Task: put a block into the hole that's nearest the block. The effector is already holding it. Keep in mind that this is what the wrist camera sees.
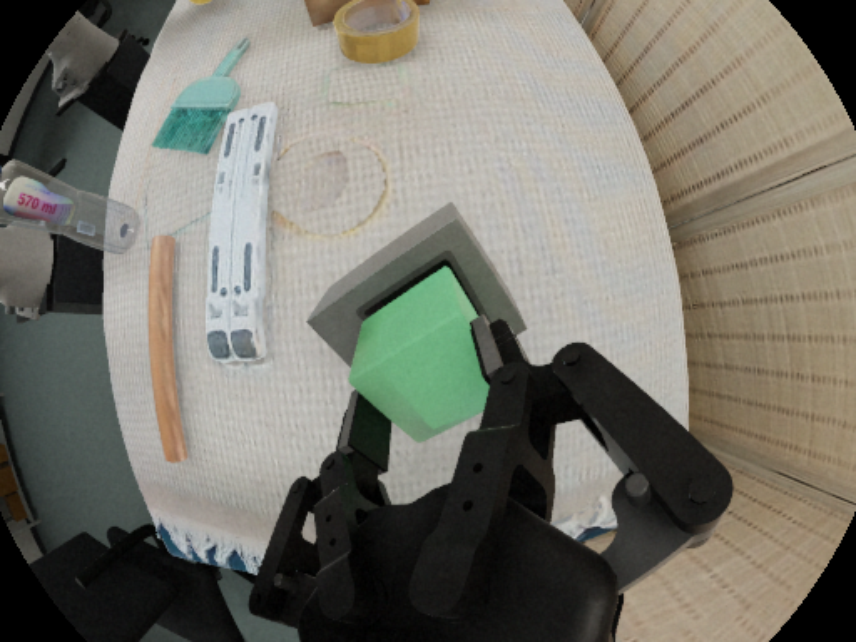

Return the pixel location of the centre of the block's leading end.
[430, 328]
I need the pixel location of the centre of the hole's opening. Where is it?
[430, 321]
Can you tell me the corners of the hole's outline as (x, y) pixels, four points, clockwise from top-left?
[362, 312], [445, 258], [495, 330], [416, 372]
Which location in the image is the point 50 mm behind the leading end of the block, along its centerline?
[434, 389]
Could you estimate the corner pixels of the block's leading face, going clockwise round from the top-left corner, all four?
[360, 321], [446, 264], [496, 335], [416, 381]
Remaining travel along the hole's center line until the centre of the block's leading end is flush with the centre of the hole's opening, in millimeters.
8.6 mm
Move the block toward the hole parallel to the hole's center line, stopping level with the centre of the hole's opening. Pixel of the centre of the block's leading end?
[430, 320]
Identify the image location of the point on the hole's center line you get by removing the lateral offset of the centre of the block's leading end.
[430, 329]
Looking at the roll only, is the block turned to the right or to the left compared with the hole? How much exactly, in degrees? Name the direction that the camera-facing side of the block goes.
0 degrees
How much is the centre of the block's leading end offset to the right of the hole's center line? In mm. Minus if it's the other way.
0.2
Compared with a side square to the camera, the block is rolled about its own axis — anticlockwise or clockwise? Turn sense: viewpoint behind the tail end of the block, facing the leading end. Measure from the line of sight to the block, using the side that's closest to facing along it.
Anticlockwise
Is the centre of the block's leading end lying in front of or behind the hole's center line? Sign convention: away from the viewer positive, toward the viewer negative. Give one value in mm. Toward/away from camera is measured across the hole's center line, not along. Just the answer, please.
-0.2
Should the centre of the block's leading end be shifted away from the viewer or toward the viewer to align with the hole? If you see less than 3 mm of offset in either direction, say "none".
none
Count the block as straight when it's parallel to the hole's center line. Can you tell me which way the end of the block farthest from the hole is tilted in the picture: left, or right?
Right
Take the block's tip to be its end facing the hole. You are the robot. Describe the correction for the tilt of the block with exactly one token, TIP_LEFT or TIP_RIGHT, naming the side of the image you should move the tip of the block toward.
TIP_RIGHT
